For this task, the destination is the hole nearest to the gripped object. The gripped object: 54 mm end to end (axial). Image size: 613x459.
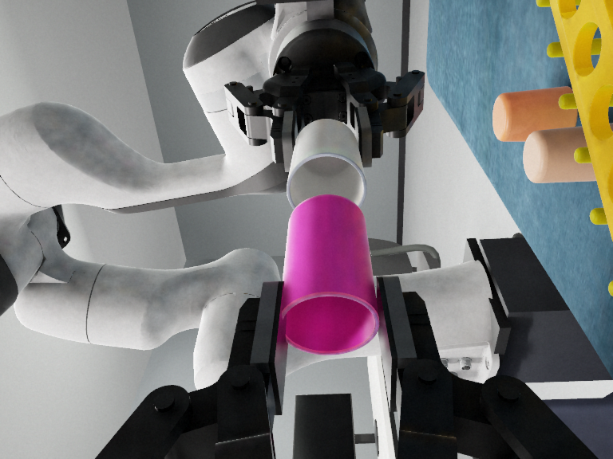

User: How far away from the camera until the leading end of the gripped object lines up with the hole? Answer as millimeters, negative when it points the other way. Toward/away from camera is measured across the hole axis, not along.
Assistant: 3.7
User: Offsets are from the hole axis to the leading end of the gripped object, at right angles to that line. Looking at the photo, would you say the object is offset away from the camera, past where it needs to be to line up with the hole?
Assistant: No
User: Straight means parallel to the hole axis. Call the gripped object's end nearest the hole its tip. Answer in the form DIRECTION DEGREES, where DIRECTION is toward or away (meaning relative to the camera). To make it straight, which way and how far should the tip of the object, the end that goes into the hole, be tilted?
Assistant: away 11
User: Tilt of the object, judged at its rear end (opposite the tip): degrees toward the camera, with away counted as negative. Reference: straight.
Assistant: -11°
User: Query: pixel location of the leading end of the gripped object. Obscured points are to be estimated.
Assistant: [326, 218]
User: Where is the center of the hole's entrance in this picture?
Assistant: [326, 190]
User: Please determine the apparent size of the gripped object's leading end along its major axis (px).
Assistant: 70
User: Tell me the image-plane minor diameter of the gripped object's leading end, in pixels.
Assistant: 52
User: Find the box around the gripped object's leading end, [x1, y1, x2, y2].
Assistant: [292, 191, 361, 243]
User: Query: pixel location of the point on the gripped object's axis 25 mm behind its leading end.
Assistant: [328, 265]
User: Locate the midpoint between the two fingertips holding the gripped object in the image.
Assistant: [331, 312]
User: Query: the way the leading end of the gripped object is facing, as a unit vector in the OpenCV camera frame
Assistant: [0.00, -0.68, 0.73]
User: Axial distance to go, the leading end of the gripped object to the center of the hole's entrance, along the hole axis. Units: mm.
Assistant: 31.4 mm
